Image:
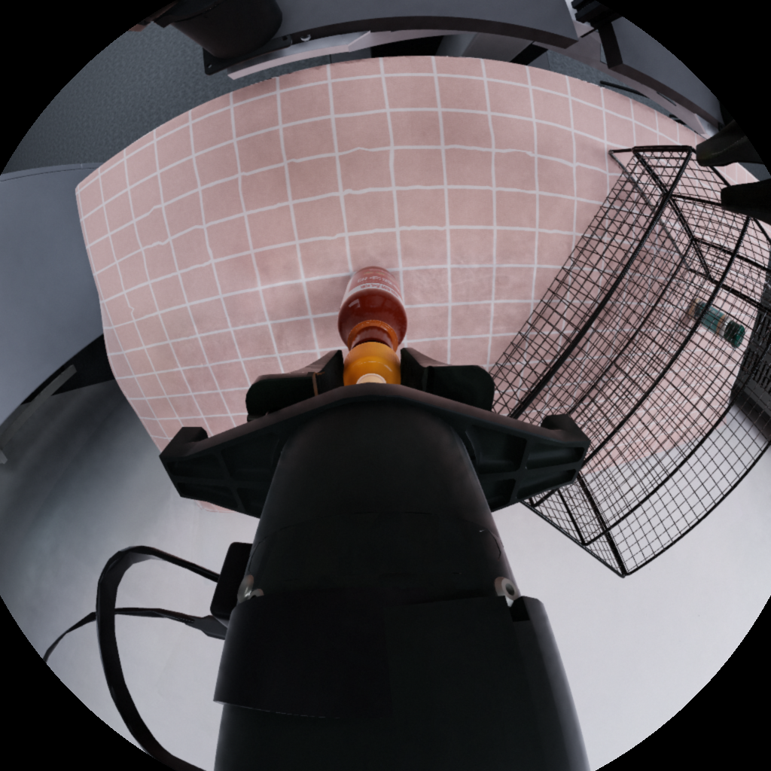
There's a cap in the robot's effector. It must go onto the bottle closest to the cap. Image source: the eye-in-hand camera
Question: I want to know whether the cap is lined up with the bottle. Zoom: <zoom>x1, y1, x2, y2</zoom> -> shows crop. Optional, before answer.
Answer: <zoom>330, 310, 430, 410</zoom>
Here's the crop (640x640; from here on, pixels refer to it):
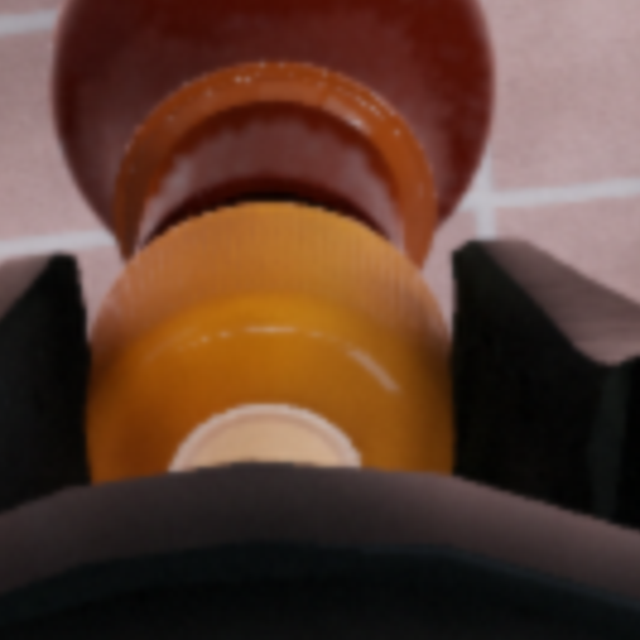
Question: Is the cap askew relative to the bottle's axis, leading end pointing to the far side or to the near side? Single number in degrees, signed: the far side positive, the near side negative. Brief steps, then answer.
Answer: If it were straight, the cap would be seen about 30° from end-on
It's seen about 26° from end-on
Its rear end leans 30 - 26 = 4° to the near side, so its leading end points to the far side
=> 4
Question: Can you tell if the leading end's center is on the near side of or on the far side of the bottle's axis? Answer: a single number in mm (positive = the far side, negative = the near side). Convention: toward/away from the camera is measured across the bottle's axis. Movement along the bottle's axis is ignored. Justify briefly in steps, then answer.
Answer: Leading end at [269, 370], bottle at [268, 301]
Gap along the axis ≈ 4.5 mm
Pushed straight on, it lands at [270, 345]
Its miss has a component of 44.2 px to the far side
Scale that way ≈ 9.79 px/mm
Offset = 44.2 / 9.79 = 4.5 mm
=> 4.5
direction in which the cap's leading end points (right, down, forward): [-0.05, -0.49, 0.87]
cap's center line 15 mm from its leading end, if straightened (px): [268, 463]
